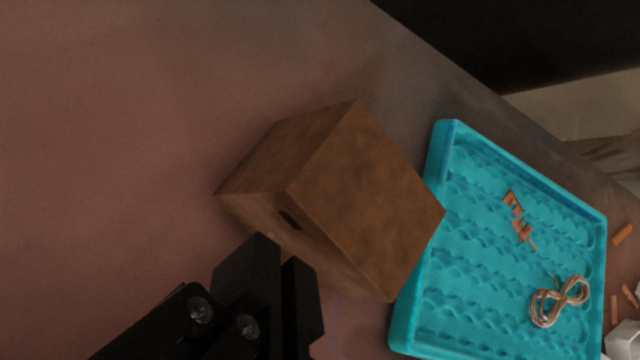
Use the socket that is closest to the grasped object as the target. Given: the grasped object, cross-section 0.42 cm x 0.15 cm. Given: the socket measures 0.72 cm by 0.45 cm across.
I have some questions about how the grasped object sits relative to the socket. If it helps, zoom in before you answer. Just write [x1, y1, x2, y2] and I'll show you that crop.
[230, 150, 330, 250]
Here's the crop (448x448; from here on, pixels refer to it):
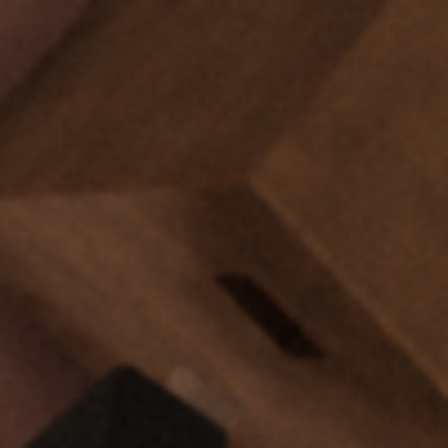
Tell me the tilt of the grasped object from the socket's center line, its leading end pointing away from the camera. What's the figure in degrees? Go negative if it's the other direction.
-1
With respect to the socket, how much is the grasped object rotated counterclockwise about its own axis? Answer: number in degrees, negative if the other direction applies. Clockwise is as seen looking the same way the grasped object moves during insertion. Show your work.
Across its leading end, its midline runs from [180, 365] to [241, 407]
Matched to the socket, that would run from [183, 365] to [238, 407]
So it's rolled about 10° counterclockwise
So: +10
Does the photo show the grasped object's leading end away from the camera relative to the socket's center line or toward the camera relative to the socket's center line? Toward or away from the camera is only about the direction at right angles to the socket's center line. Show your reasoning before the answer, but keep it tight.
Leading end at [211, 386], socket at [268, 316]
Gap along the axis ≈ 6.3 mm
Pushed straight in, it lands at [277, 299]
Its miss has a component of 18.6 px toward the camera
Scale that way ≈ 6.05 px/mm
Offset = 18.6 / 6.05 = 3.1 mm
So: Toward
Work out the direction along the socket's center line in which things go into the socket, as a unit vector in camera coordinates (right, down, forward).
[0.55, -0.72, 0.43]
